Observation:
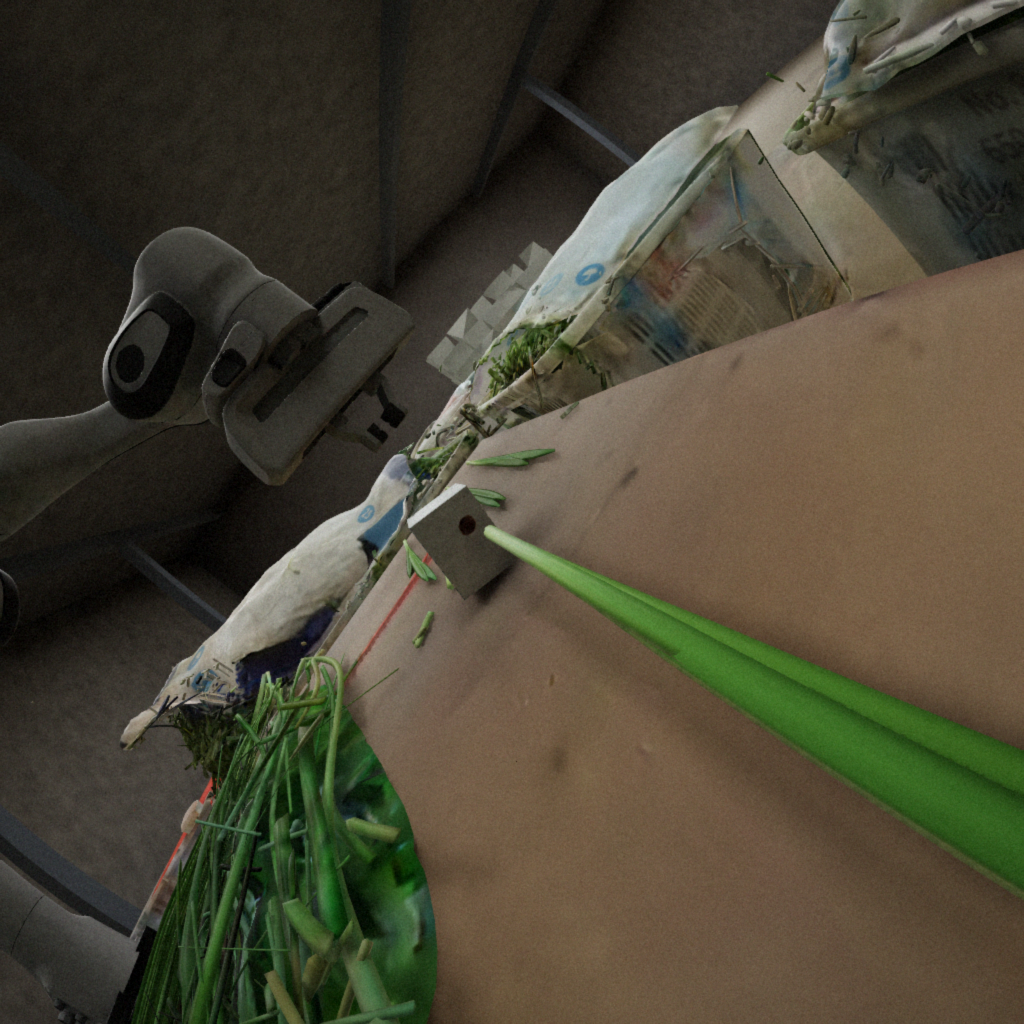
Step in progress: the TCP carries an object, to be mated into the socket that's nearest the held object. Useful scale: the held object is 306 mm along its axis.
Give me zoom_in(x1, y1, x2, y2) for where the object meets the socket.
zoom_in(440, 460, 540, 560)
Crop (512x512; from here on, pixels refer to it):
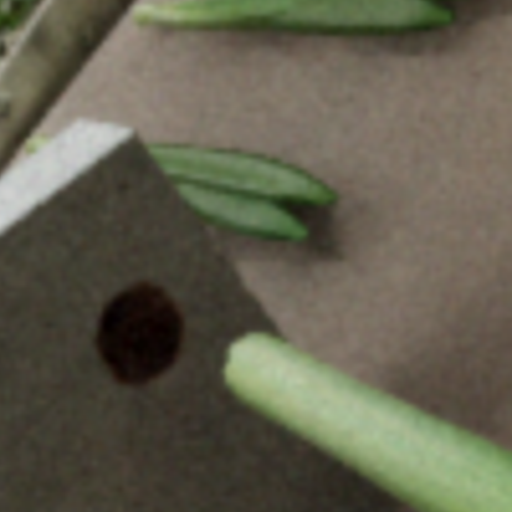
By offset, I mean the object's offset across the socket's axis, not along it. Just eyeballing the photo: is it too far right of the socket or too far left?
It's too far right.
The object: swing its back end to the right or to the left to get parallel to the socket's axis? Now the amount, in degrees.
left, 1°
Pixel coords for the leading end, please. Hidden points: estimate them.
[251, 365]
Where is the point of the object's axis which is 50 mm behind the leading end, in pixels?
[459, 483]
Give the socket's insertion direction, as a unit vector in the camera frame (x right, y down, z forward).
[-0.22, -0.08, 0.97]
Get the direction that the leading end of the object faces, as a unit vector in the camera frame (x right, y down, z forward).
[-0.24, -0.08, 0.97]
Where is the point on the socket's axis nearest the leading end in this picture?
[167, 355]
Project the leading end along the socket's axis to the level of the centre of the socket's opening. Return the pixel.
[217, 344]
